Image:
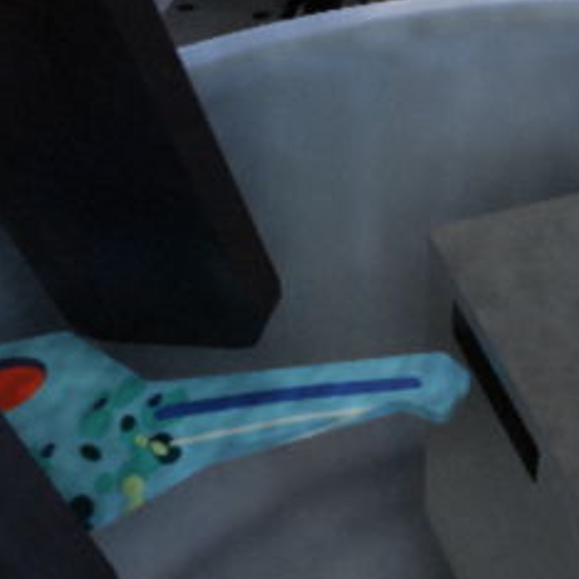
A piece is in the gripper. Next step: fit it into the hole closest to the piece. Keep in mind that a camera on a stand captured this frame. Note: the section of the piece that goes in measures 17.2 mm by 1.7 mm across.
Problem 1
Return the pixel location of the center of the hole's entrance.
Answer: (492, 387)
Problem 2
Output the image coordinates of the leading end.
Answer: (469, 376)
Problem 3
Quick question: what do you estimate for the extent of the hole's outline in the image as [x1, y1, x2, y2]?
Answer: [451, 296, 540, 485]
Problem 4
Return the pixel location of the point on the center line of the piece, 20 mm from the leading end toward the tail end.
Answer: (257, 410)
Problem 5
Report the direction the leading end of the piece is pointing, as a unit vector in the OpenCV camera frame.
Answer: [0.95, -0.17, 0.25]
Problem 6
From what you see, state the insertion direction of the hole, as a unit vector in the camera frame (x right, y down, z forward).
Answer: [0.91, -0.27, 0.30]
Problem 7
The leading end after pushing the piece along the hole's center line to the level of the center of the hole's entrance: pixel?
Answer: (483, 372)
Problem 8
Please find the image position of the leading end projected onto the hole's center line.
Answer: (478, 391)
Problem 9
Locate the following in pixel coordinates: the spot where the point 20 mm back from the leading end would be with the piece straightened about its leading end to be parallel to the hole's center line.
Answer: (263, 433)
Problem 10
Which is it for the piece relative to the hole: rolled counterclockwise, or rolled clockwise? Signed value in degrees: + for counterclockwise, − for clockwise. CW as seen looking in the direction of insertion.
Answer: -1
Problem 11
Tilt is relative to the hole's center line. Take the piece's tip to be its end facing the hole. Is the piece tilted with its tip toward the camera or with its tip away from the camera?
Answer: It's tilted 3° with its tip toward the camera.
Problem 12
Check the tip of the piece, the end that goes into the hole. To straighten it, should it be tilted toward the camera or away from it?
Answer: Away from it
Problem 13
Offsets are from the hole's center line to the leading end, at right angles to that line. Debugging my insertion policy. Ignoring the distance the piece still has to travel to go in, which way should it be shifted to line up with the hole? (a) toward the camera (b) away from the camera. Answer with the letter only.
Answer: a
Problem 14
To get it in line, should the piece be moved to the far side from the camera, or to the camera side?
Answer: To the camera side, 2 mm.
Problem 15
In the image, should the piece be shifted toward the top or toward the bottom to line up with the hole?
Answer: Toward the bottom
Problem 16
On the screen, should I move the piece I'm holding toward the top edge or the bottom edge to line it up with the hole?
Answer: bottom
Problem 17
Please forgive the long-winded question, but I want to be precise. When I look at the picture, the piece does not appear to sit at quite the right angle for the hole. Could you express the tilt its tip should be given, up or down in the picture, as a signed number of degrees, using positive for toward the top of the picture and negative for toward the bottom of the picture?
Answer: +6°
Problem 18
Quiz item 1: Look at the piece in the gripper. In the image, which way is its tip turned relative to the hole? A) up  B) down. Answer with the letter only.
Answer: B
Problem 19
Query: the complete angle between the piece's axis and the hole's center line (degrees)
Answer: 7
